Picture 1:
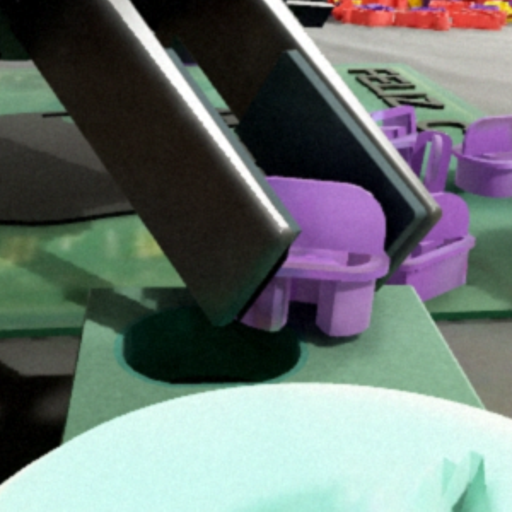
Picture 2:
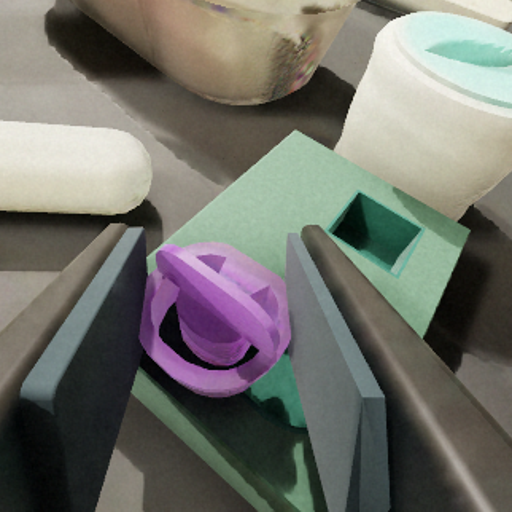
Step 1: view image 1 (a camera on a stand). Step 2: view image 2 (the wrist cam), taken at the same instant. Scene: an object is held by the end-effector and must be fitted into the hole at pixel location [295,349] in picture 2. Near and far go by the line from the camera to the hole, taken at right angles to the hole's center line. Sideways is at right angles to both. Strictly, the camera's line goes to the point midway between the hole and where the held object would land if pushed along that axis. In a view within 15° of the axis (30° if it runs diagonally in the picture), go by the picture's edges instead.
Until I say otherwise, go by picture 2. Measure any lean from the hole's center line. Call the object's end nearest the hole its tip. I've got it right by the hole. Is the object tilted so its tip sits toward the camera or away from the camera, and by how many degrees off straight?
Tip away from the camera, 4°
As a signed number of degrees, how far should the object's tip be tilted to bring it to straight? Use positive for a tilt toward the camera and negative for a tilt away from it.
+4°
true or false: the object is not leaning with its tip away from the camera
false
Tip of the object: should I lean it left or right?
Left.
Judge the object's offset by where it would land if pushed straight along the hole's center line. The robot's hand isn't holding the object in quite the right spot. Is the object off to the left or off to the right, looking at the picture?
It's off to the left.
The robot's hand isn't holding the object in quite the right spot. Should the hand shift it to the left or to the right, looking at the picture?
It should shift it to the right.
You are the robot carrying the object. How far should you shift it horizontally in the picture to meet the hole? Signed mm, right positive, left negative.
+16.4 mm
